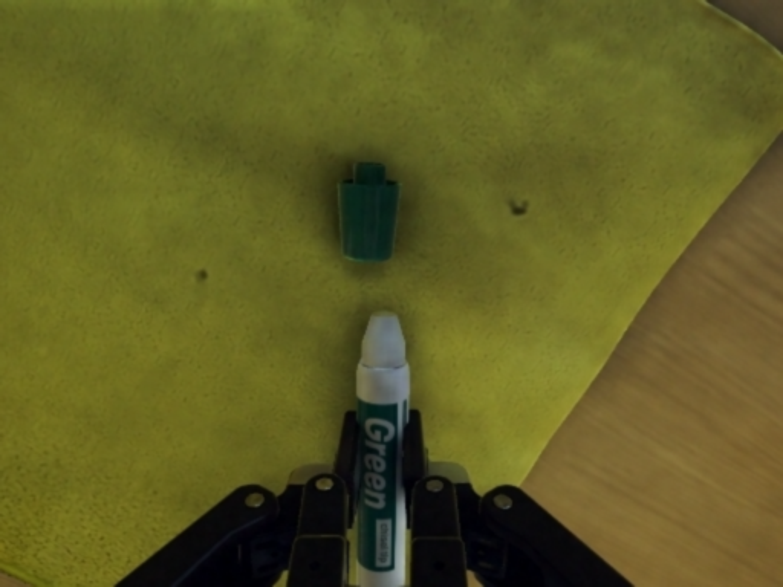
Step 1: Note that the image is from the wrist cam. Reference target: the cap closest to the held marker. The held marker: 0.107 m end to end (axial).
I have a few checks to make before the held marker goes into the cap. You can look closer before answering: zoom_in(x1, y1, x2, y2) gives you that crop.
zoom_in(260, 230, 520, 490)
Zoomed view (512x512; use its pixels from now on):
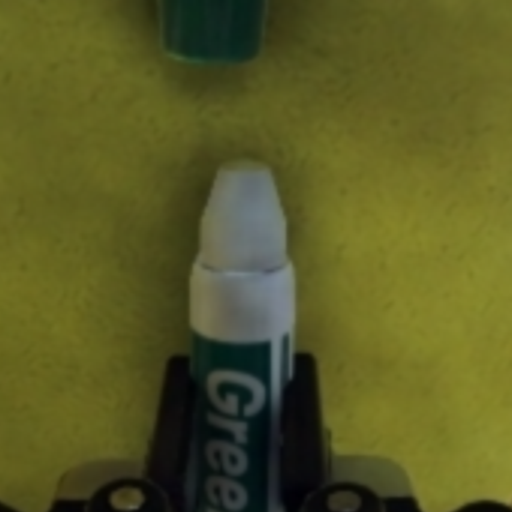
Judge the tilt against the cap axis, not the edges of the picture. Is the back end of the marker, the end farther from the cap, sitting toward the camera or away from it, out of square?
Toward the camera
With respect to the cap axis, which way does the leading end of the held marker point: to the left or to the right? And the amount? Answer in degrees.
1° left
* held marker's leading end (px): (244, 165)
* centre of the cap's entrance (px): (211, 51)
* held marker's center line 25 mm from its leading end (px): (242, 306)
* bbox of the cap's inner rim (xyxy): [165, 39, 257, 63]
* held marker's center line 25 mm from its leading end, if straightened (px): (238, 299)
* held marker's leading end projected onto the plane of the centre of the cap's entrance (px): (248, 52)
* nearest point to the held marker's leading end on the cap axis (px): (208, 164)
